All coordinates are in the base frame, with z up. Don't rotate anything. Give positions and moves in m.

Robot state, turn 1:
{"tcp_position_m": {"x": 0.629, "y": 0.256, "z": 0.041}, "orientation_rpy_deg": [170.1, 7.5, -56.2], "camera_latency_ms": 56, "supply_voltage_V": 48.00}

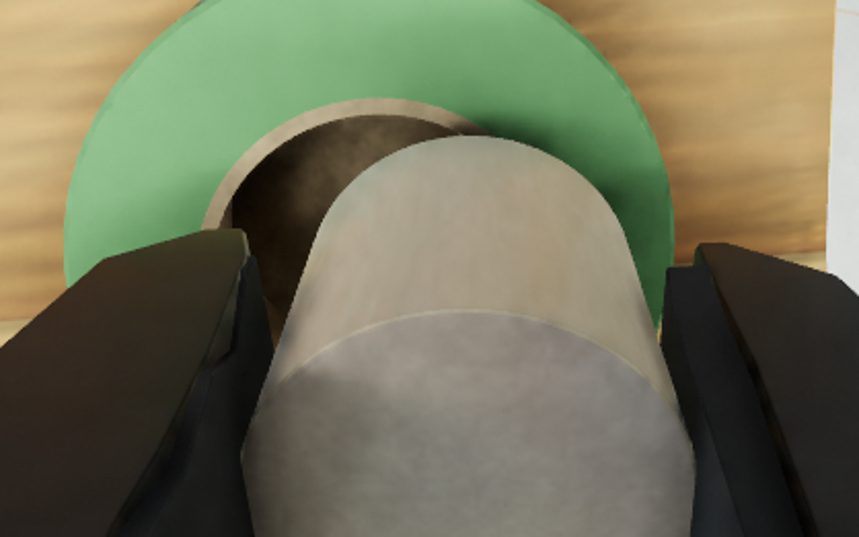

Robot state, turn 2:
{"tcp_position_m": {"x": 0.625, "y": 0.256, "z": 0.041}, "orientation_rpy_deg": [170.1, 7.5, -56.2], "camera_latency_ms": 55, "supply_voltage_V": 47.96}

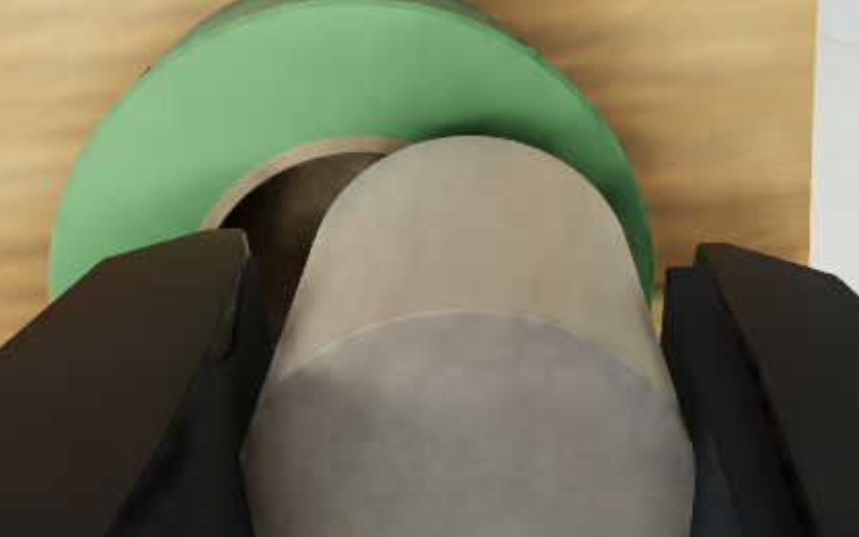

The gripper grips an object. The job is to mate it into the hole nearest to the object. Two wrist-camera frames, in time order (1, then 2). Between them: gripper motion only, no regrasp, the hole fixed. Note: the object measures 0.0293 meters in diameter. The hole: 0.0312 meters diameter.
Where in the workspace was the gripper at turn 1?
{"x": 0.629, "y": 0.256, "z": 0.041}
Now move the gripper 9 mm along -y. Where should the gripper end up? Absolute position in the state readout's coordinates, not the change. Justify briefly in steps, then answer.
Now at {"x": 0.625, "y": 0.256, "z": 0.041}
Move by {"x": 0.000, "y": -0.009, "z": 0.000}
x: 0.625 + 0.000 = 0.625
y: 0.256 - 0.009 = 0.247
z: 0.041 + 0.000 = 0.041
Answer: {"x": 0.625, "y": 0.247, "z": 0.041}
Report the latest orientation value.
[170.1, 7.5, -56.2]
